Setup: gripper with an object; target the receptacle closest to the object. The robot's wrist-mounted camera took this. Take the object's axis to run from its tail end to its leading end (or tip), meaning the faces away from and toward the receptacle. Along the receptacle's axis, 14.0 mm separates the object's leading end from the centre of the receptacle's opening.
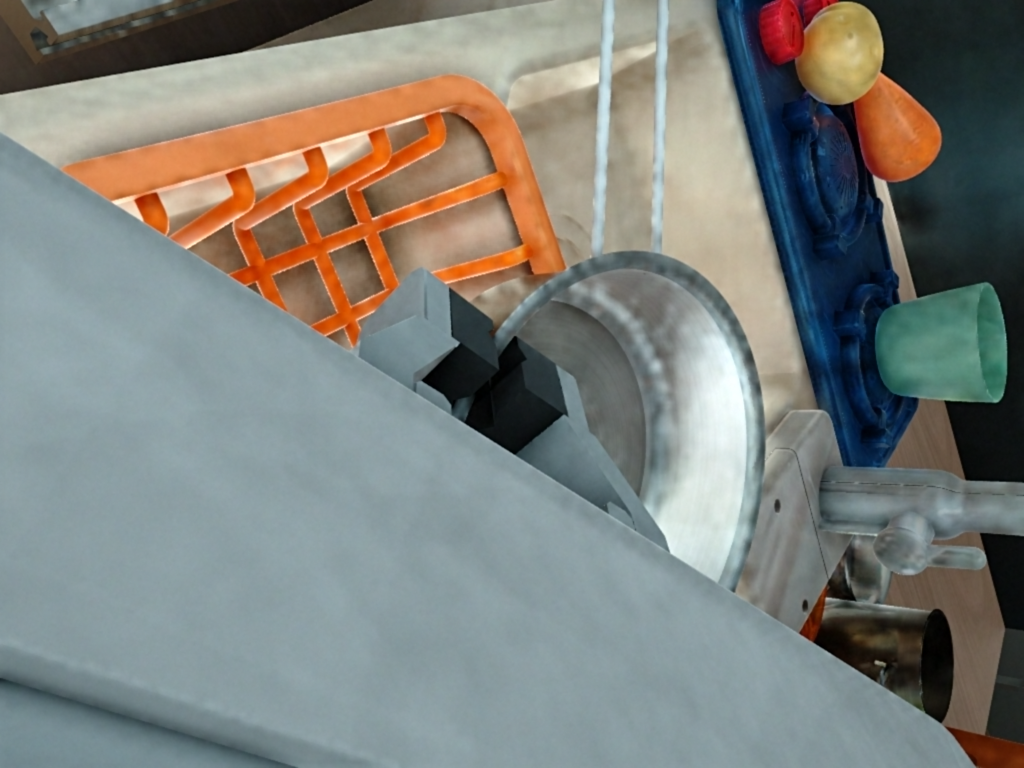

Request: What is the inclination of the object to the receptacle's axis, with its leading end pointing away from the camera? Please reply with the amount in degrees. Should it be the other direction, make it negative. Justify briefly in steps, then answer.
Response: Leading end at [533, 472]
10 mm back along its center line: [564, 482]
If it were straight, that would be at [566, 473]
The difference has a component of 1.8 px closer to the camera
At about 3.01 px/mm, that's 1.8 / 3.01 = 0.6 mm
Its tail end leans asin(0.6 / 10) = 3° that way, so its leading end points farther from the camera
=> 3
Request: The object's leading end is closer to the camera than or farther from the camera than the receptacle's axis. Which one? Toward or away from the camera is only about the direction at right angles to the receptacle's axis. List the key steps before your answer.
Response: Leading end at [533, 472], receptacle at [450, 461]
Gap along the axis ≈ 14.0 mm
Pushed straight in, it lands at [490, 471]
Its miss has a component of 39.7 px farther from the camera
Scale that way ≈ 3.17 px/mm
Offset = 39.7 / 3.17 = 12.5 mm
=> farther
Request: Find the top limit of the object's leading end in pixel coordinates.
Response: [561, 284]
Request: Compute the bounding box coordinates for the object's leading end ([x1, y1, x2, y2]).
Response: [365, 281, 653, 660]
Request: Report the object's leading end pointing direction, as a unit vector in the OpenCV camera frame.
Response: [-0.65, -0.12, 0.75]
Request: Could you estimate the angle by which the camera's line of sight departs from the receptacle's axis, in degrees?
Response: 41°
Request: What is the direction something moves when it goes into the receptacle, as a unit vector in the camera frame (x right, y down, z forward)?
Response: [-0.71, 0.06, 0.70]
